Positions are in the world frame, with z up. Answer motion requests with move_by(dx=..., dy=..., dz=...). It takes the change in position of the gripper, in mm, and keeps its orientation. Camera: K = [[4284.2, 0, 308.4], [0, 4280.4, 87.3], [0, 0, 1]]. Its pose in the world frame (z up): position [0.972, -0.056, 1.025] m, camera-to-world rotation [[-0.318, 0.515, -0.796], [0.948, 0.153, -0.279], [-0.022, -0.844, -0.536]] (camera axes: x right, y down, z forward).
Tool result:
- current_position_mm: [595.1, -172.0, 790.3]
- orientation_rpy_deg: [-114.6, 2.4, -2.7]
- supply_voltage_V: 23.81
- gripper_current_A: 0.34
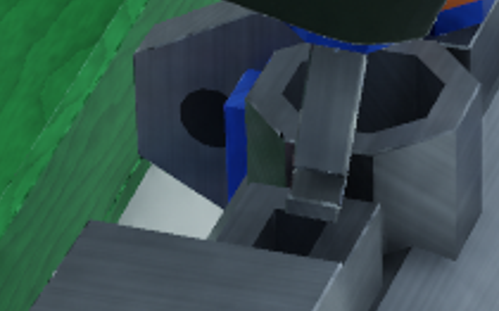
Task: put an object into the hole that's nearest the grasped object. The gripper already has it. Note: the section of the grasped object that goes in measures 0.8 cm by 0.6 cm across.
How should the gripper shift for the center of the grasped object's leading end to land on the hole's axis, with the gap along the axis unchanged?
move_by(dx=-0.5, dy=-3.2, dz=0.0)
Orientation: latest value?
[-114.6, 2.4, -2.7]
